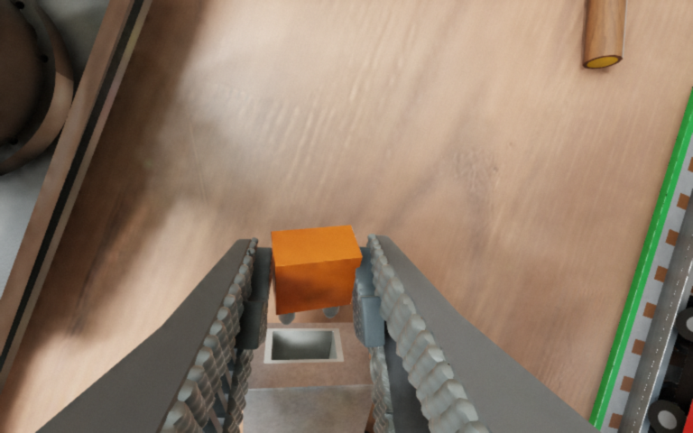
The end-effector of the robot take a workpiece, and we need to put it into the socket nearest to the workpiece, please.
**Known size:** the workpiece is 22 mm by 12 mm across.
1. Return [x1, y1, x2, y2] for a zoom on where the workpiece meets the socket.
[130, 143, 420, 433]
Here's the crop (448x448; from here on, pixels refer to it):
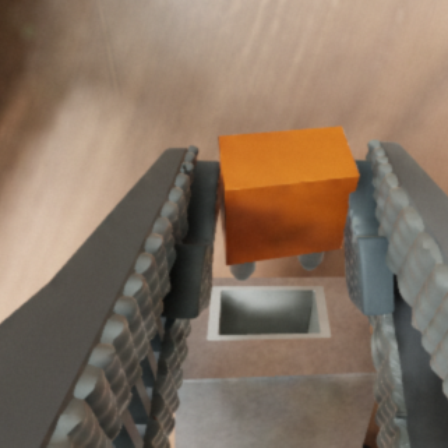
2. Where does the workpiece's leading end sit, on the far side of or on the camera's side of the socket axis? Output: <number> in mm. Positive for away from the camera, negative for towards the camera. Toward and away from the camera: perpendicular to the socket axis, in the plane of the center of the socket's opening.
-3.7
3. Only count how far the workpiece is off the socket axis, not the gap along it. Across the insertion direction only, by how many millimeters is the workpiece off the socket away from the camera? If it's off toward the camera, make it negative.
-3.7 mm
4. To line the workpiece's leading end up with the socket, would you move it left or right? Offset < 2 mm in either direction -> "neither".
neither
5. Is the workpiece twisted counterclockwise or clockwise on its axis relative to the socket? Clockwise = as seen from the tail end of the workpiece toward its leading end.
Counterclockwise
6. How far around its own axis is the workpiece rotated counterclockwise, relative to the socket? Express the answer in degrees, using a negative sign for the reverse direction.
8.0
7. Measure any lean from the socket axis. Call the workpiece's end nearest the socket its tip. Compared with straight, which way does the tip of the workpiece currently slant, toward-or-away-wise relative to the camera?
Away from the camera
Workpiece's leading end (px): [276, 268]
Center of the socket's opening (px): [269, 311]
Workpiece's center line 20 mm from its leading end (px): [282, 212]
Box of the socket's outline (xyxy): [218, 289, 320, 335]
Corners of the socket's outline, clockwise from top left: [221, 290], [314, 289], [320, 333], [218, 335]
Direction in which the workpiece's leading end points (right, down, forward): [-0.13, 0.73, 0.67]
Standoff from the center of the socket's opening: 16.9 mm
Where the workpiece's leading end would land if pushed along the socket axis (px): [269, 324]
